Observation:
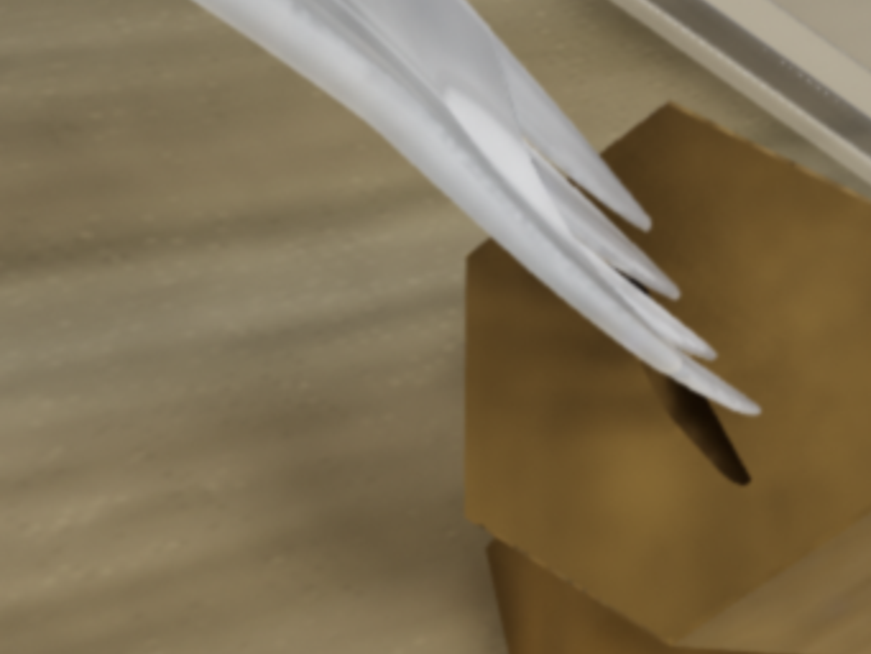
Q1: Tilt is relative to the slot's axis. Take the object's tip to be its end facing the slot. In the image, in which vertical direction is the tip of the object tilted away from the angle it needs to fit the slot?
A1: Down
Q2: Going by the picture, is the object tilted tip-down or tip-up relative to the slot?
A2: tip-down
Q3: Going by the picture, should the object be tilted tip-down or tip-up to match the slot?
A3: tip-up
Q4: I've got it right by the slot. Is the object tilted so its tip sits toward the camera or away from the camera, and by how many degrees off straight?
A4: Tip away from the camera, 11.0°
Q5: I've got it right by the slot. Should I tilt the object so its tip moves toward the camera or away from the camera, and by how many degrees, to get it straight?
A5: Tip toward the camera, 11.0°
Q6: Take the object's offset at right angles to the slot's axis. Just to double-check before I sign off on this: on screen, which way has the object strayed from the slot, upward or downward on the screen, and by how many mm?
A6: Upward, 4.2 mm
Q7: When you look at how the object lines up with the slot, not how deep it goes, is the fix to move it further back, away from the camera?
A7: Yes
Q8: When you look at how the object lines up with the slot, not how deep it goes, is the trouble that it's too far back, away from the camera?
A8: No
